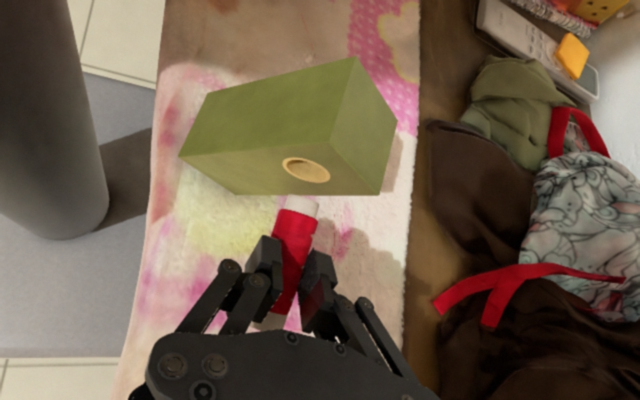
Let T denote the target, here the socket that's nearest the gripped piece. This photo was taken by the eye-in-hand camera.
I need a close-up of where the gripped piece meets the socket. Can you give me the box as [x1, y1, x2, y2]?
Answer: [200, 100, 480, 380]
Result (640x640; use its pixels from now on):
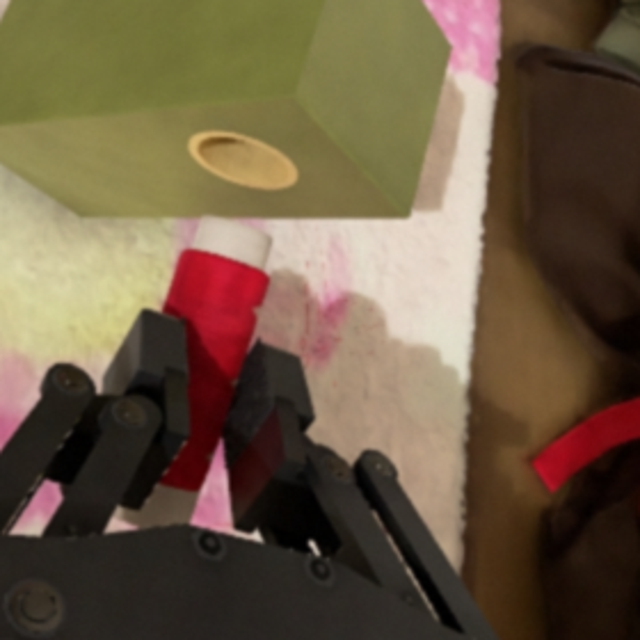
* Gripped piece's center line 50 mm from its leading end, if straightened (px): [154, 483]
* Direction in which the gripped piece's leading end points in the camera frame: [0.29, -0.94, 0.16]
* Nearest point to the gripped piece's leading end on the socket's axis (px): [223, 221]
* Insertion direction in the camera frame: [0.27, -0.89, 0.35]
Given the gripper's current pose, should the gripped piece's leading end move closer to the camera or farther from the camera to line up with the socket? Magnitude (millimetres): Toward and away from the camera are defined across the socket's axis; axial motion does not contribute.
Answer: Closer, 0.9 mm
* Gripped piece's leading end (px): [237, 227]
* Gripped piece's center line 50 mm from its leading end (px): [156, 481]
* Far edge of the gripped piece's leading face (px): [235, 232]
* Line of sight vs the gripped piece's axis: 81°
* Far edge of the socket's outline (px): [237, 179]
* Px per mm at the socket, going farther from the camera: 2.1
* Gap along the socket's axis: 13.3 mm
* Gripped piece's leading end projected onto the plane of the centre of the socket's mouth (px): [257, 168]
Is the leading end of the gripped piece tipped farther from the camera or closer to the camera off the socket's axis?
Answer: Closer
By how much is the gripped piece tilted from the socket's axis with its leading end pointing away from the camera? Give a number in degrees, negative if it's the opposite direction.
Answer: -11
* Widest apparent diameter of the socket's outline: 95 px
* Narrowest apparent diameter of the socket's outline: 39 px
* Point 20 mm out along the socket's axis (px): [212, 252]
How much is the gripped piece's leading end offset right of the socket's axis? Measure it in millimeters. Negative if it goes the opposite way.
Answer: +3.1
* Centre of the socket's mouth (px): [242, 161]
